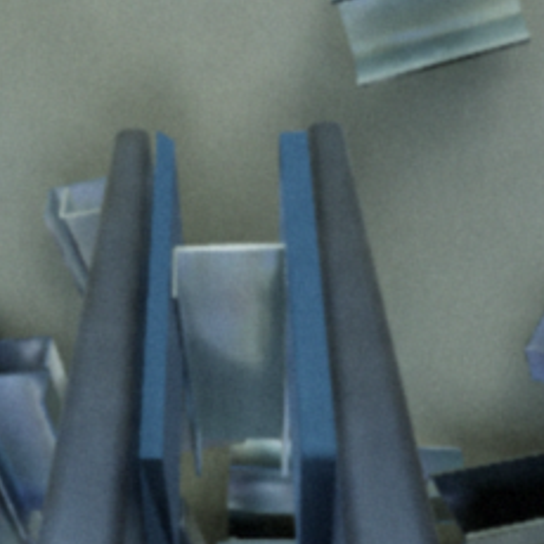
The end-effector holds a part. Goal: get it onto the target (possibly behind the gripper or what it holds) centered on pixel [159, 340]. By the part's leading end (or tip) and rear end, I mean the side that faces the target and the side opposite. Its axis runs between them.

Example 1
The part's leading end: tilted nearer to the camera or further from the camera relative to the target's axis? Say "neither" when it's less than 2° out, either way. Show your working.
Leading end at [236, 354]
10 mm back along its center line: [237, 429]
If it were straight, that would be at [235, 417]
The difference has a component of 14.2 px further from the camera
At about 5.4 px/mm, that's 14.2 / 5.4 = 2.6 mm
Its rear end leans asin(2.6 / 10) = 15° that way, so its leading end points nearer to the camera
Answer: Nearer

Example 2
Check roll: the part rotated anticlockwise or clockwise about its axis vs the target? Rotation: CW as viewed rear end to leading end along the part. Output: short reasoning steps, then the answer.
Across its leading end, its midline runs from [185, 355] to [287, 353]
Matched to the target, that would run from [187, 360] to [286, 348]
So it's rolled about 12° clockwise
Answer: Clockwise

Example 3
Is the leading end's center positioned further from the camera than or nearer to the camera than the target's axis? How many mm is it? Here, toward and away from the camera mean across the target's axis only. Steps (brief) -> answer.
Leading end at [236, 354], target at [159, 340]
Gap along the axis ≈ 11.0 mm
Pushed straight on, it lands at [236, 291]
Its miss has a component of 53.4 px nearer to the camera
Scale that way ≈ 5.19 px/mm
Offset = 53.4 / 5.19 = 10.3 mm
Answer: 10.3 mm nearer

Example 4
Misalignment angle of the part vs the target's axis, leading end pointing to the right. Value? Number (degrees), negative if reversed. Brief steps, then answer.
Leading end at [236, 354]
10 mm back along its center line: [237, 429]
If it were straight, that would be at [235, 417]
The difference has a component of 3.9 px to the right
At about 8.49 px/mm, that's 3.9 / 8.49 = 0.5 mm
Its rear end leans asin(0.5 / 10) = 3° that way, so its leading end points to the left
Answer: -3
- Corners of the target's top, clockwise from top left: [56, 218], [153, 200], [246, 444], [164, 454]
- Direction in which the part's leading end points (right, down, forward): [0.03, -0.83, 0.56]
